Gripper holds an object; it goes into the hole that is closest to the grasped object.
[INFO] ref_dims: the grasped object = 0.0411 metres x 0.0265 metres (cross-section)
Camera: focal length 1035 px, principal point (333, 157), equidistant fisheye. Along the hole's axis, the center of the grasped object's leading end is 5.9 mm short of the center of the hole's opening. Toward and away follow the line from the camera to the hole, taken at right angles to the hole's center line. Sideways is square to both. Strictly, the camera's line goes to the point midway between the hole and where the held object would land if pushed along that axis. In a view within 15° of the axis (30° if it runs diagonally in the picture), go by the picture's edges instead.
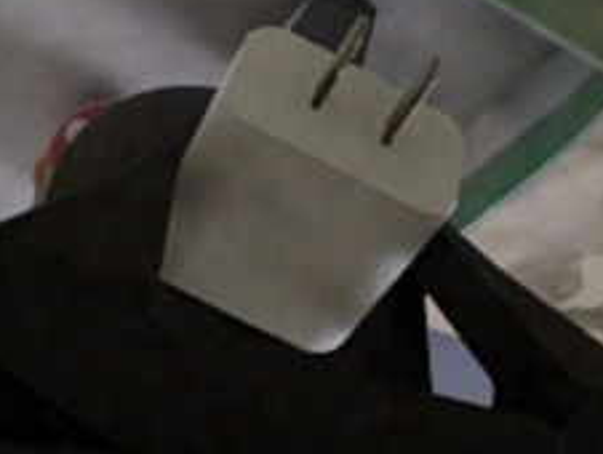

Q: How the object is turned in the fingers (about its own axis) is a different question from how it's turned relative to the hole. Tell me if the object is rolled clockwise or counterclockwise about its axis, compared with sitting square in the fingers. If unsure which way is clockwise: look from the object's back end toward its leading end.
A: clockwise
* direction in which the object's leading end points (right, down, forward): [-0.43, 0.64, 0.64]

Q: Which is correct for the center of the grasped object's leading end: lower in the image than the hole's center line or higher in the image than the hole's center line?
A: lower

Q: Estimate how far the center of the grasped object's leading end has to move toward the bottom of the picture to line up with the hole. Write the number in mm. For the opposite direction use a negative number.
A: -3.7

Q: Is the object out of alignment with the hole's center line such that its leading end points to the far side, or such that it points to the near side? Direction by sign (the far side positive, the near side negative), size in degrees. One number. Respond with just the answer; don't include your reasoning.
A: -8.1
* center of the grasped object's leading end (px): (251, 266)
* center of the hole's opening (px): (232, 256)

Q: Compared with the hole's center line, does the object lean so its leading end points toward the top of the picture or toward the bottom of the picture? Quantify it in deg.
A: 11.0° down

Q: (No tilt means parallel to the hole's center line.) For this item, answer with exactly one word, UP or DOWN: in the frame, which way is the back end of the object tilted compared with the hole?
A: UP
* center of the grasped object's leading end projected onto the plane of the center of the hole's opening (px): (238, 277)
